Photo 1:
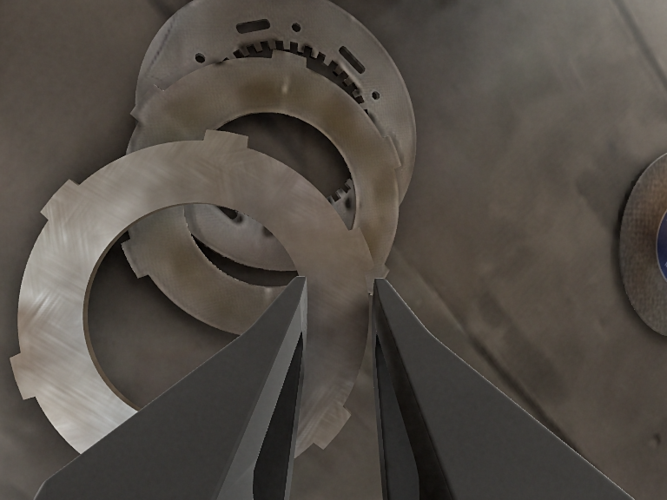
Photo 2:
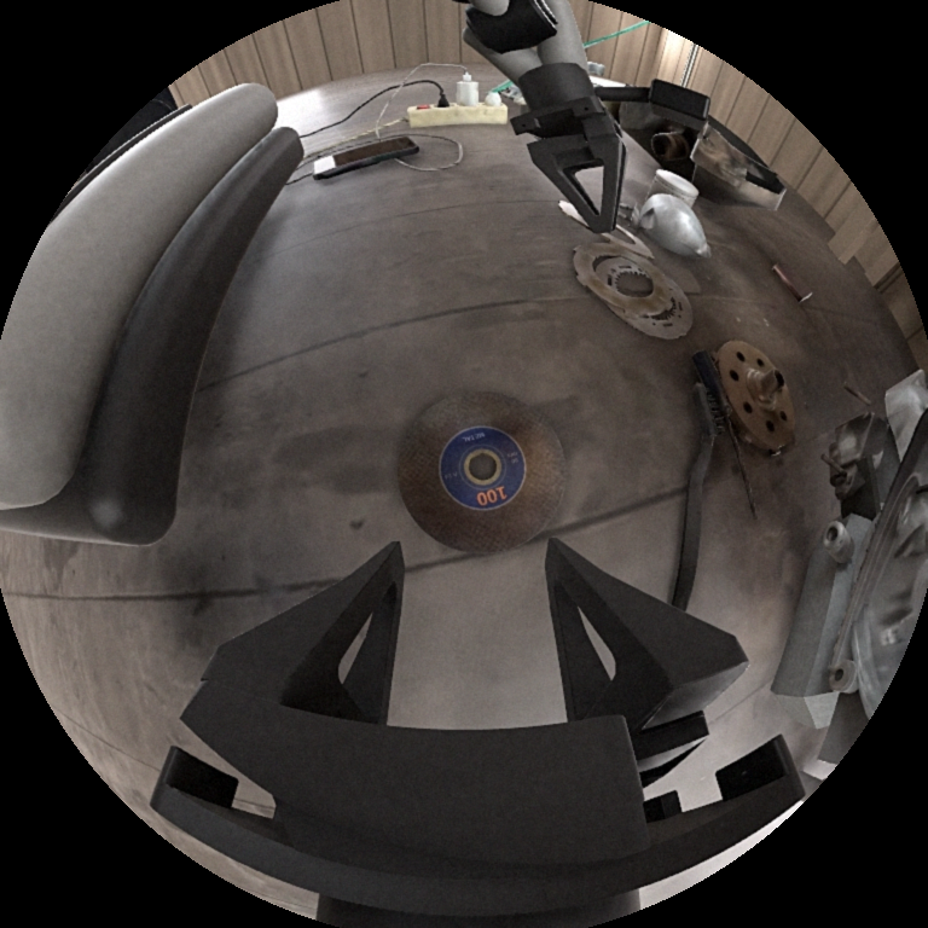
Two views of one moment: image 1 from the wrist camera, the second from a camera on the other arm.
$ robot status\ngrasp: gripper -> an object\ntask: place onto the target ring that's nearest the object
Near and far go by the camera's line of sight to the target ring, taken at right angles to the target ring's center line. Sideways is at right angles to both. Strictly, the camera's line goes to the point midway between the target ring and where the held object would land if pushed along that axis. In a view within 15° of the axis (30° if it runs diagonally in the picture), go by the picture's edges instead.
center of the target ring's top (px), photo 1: (273, 200)
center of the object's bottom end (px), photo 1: (196, 311)
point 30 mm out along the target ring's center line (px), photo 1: (296, 193)
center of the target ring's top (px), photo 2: (624, 274)
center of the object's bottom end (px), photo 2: (605, 228)
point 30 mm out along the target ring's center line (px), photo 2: (635, 249)
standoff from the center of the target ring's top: 21.6 mm
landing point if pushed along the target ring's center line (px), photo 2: (599, 245)
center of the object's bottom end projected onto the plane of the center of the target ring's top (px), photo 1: (194, 299)
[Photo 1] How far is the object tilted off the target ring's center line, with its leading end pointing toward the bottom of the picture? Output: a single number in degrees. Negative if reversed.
6.0
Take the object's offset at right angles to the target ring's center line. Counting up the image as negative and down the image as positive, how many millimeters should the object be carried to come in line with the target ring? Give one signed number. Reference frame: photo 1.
-33.1 mm
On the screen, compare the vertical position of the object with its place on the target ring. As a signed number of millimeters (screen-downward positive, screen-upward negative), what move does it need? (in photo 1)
-33.1 mm
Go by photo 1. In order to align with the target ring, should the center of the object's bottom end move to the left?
no
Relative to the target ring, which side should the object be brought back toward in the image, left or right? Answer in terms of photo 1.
Right
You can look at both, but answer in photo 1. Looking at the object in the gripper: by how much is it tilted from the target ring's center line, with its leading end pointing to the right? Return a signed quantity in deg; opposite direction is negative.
19.0
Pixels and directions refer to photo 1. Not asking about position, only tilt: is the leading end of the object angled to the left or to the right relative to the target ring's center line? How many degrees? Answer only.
right, 19.0°
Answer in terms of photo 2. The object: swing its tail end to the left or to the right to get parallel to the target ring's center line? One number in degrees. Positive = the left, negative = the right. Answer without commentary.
7.4
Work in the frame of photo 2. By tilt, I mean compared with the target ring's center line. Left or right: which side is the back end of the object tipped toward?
Right
